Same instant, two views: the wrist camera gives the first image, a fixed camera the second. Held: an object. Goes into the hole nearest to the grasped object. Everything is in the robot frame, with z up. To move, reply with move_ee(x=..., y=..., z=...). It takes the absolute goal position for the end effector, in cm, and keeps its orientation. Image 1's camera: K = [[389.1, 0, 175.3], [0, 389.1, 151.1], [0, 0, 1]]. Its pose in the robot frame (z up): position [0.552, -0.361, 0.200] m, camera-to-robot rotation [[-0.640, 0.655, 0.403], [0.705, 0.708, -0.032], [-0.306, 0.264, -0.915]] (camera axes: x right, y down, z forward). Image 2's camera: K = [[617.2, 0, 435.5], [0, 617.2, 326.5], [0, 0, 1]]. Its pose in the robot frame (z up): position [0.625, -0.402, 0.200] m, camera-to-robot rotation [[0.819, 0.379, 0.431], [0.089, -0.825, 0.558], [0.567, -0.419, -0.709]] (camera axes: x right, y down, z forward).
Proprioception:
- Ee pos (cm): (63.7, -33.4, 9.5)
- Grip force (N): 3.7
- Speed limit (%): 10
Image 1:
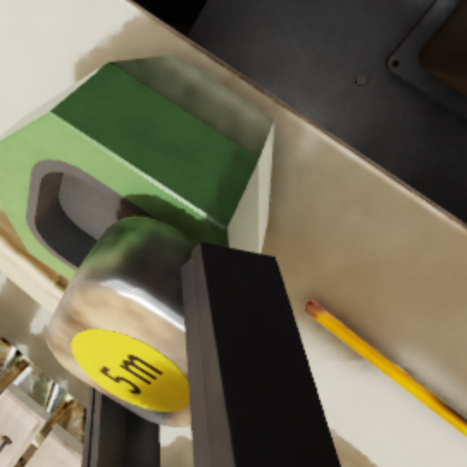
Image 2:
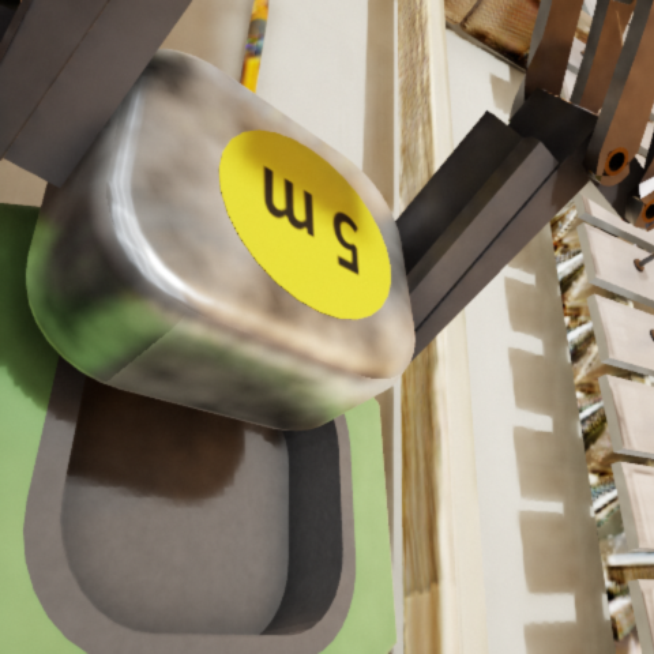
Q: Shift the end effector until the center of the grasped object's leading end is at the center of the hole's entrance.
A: move_ee(x=65.5, y=-36.1, z=8.1)
